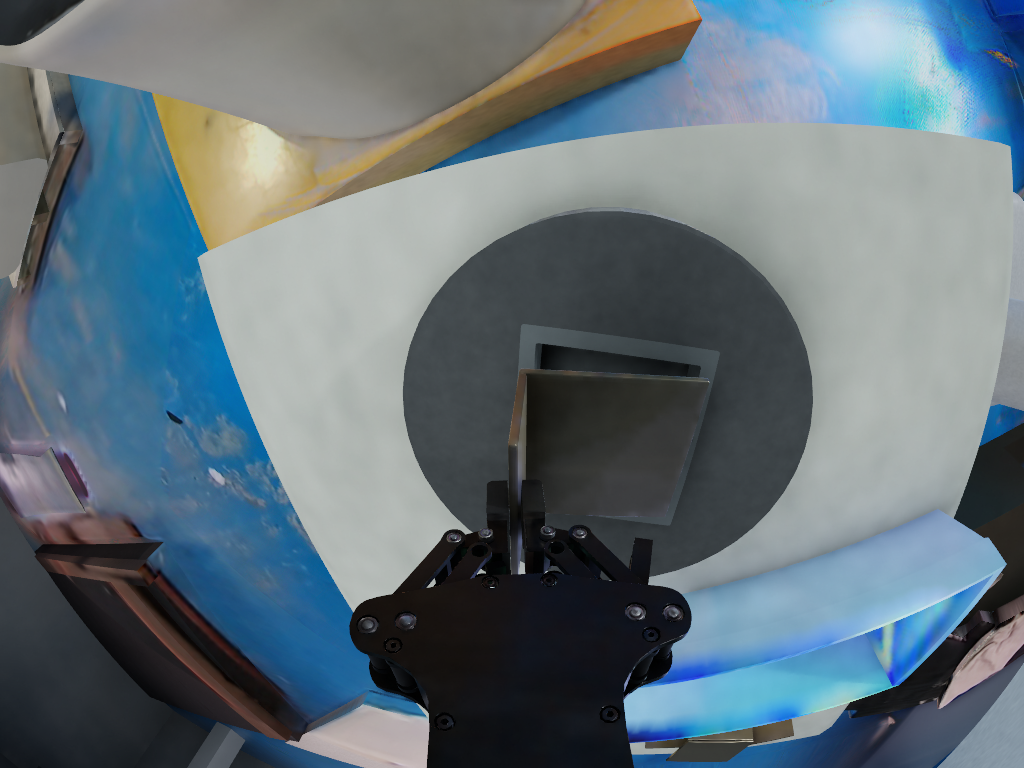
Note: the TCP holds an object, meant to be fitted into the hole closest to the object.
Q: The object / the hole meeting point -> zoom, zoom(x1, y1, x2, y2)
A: zoom(500, 220, 860, 580)
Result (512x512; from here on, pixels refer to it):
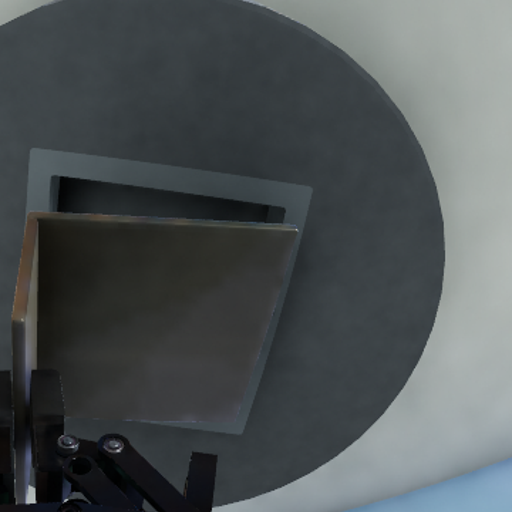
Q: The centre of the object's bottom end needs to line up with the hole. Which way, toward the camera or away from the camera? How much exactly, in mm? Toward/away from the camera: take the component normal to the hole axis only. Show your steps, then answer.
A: Leading end at (148, 329), hole at (150, 307)
Gap along the axis ≈ 27.7 mm
Pushed straight in, it lands at (151, 283)
Its miss has a component of 24.1 px toward the camera
Scale that way ≈ 2.62 px/mm
Offset = 24.1 / 2.62 = 9.2 mm
Final answer: 9.2 mm away
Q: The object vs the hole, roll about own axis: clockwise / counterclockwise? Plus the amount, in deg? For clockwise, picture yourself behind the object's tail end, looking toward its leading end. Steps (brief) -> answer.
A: Across its leading end, its midline runs from (27, 323) to (263, 333)
Matched to the hole, that would run from (27, 320) to (262, 336)
So it's rolled about 2° counterclockwise
Final answer: 2° counterclockwise
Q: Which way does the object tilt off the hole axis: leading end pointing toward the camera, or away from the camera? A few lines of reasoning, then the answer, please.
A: If it were straight, the object would be seen about 33° from end-on
It's seen about 45° from end-on
Its tail end leans 45 - 33 = 12° away from the camera, so its leading end points toward the camera
Final answer: Toward
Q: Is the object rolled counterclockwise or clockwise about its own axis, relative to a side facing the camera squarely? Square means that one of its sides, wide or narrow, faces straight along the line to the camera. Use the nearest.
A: Clockwise
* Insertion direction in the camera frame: [0.21, -0.41, 0.89]
